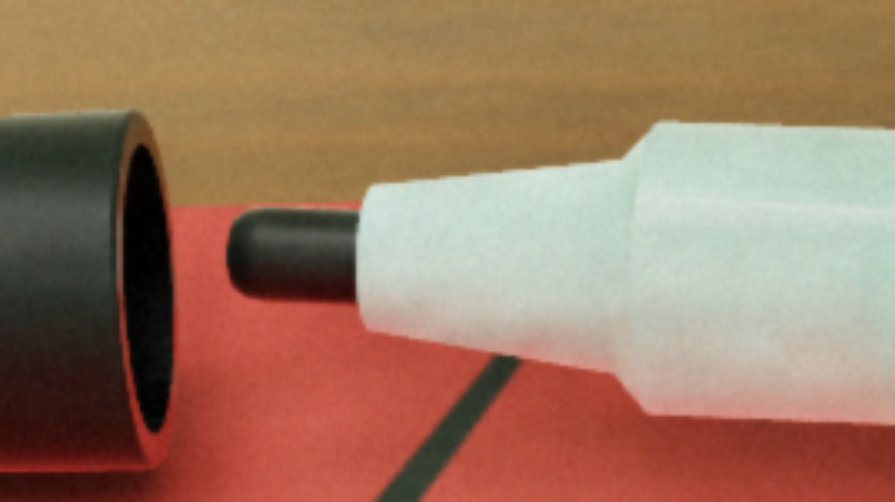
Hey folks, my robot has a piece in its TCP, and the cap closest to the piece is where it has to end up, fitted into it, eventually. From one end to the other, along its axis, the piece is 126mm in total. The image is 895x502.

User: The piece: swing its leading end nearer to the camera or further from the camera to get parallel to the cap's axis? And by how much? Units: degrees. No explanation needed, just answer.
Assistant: nearer, 5 deg
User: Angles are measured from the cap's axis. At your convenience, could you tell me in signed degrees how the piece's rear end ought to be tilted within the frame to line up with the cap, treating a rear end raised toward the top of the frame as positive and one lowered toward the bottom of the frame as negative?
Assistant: +4°
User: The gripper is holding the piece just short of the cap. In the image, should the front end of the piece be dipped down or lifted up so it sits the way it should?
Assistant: down
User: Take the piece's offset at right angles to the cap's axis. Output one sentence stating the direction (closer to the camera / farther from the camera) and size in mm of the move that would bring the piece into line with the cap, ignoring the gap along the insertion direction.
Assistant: Move it 1 mm farther from the camera.
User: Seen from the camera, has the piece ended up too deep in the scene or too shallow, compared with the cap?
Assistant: Too shallow
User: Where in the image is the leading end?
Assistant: [232, 252]
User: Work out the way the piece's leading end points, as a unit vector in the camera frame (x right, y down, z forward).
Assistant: [-0.99, -0.06, 0.16]
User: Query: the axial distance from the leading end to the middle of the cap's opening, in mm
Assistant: 4 mm
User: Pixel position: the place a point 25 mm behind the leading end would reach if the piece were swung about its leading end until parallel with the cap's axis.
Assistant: [828, 232]
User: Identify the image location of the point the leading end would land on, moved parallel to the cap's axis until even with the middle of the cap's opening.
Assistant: [141, 256]
